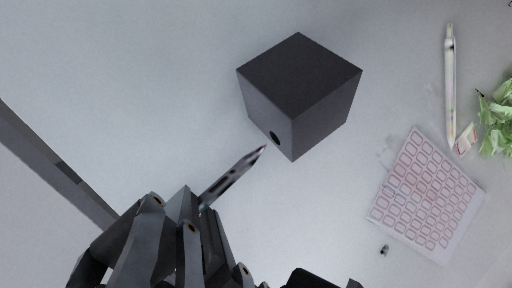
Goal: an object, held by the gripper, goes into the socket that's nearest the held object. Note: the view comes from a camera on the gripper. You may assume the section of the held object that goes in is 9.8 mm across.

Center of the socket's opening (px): x=274, y=138
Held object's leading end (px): x=267, y=144
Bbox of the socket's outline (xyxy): [269, 130, 280, 145]
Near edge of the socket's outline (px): x=276, y=136
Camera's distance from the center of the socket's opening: 16.2 cm
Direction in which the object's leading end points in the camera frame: [0.75, -0.67, 0.03]
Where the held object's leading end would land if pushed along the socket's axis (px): x=275, y=138
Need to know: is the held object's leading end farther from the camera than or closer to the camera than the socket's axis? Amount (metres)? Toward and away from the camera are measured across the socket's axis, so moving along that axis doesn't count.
Unclear from this view: somewhere between 0.0090 m closer and 0.0020 m farther. I'd look again from closer, or from another side.
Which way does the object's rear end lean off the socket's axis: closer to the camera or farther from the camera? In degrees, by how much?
Farther, 11 degrees
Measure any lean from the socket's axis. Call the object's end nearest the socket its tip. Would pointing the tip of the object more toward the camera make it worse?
Yes
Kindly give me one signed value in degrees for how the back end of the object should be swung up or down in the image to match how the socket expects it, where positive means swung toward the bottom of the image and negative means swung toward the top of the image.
-6°
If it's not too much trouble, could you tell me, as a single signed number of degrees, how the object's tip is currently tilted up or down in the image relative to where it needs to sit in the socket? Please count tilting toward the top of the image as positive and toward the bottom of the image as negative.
+6°
